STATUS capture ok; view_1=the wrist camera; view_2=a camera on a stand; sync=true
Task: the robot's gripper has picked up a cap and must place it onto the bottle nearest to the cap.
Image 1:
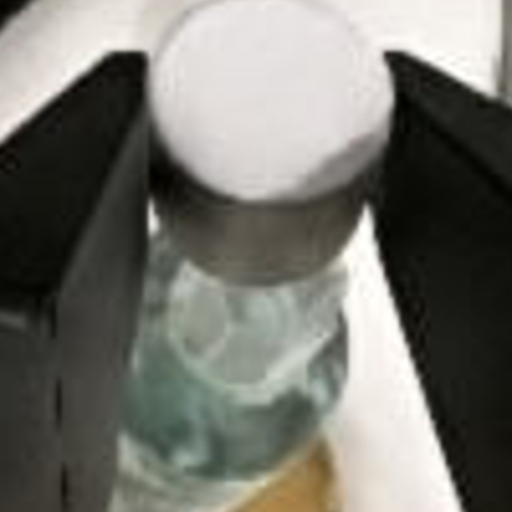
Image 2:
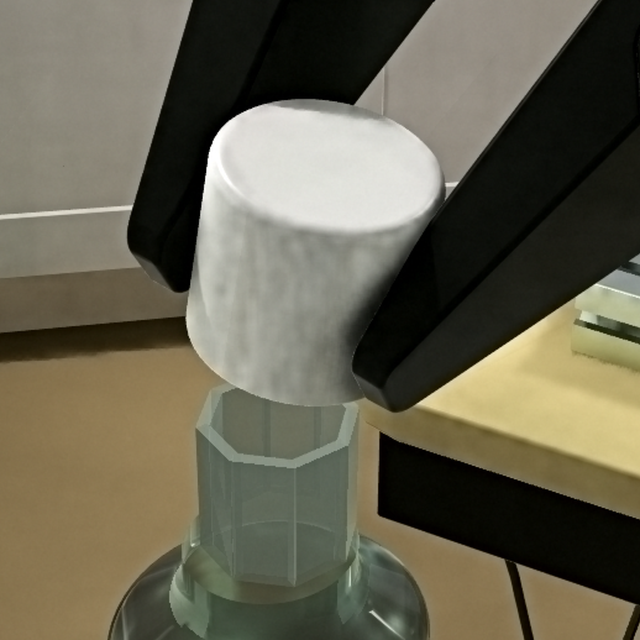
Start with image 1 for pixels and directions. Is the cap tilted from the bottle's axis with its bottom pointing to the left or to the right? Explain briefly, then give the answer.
Bottom at (256, 182)
20 mm back along its center line: (269, 92)
If it were straight, that would be at (305, 93)
The difference has a component of 35.4 px to the left
At about 10.85 px/mm, that's 35.4 / 10.85 = 3.3 mm
Its tail end leans asin(3.3 / 20) = 9° that way, so its bottom points to the right
Answer: right
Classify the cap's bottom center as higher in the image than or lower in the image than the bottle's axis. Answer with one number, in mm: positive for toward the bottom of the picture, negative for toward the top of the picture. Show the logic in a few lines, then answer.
Bottom at (256, 182), bottle at (277, 274)
Gap along the axis ≈ 16.7 mm
Pushed straight on, it lands at (226, 237)
Its miss has a component of 34.4 px toward the top of the picture
Scale that way ≈ 8.15 px/mm
Offset = 34.4 / 8.15 = 4.2 mm
Answer: -4.2
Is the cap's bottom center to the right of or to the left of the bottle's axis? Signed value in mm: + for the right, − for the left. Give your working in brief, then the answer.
Bottom at (256, 182), bottle at (277, 274)
Gap along the axis ≈ 16.7 mm
Pushed straight on, it lands at (226, 237)
Its miss has a component of 50.1 px to the left
Scale that way ≈ 8.23 px/mm
Offset = 50.1 / 8.23 = 6.1 mm
Answer: -6.1
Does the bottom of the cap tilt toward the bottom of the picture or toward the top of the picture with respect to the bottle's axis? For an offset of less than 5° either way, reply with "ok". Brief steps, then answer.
Bottom at (256, 182)
20 mm back along its center line: (269, 92)
If it were straight, that would be at (305, 93)
The difference has a component of 0.4 px toward the top of the picture
At about 9.83 px/mm, that's 0.4 / 9.83 = 0.0 mm
Its tail end leans asin(0.0 / 20) = 0° that way
Answer: ok
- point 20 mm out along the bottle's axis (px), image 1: (323, 211)
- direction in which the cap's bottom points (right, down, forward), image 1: [0.00, 0.54, 0.84]
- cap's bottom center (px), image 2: (300, 329)
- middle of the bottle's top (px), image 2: (278, 416)
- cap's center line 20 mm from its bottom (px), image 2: (329, 171)
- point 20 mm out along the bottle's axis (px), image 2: (277, 265)
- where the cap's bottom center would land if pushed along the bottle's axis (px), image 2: (300, 456)
